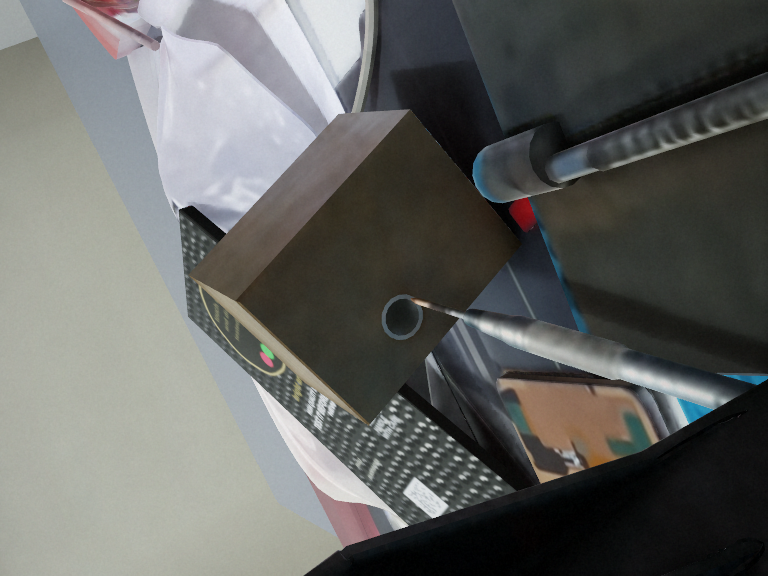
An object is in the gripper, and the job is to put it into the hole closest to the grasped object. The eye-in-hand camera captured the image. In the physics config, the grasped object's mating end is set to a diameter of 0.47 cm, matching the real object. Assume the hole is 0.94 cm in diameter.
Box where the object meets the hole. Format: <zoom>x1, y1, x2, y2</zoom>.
<zoom>370, 250, 490, 370</zoom>
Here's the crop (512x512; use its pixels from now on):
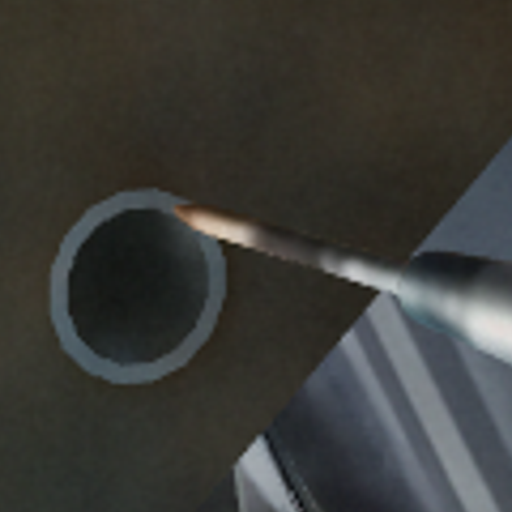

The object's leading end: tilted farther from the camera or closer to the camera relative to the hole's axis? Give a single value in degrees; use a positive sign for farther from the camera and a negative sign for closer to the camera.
-5

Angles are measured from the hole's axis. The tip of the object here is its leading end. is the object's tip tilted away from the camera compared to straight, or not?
no
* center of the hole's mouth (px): (138, 286)
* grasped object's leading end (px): (176, 209)
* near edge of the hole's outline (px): (71, 262)
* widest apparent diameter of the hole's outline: 161 px
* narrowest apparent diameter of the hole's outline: 138 px
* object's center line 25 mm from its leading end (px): (429, 286)
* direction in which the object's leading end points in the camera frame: [-0.52, -0.15, 0.84]
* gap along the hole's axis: 0.20 cm
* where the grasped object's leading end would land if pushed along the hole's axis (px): (161, 204)
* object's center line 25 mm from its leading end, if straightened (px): (393, 284)
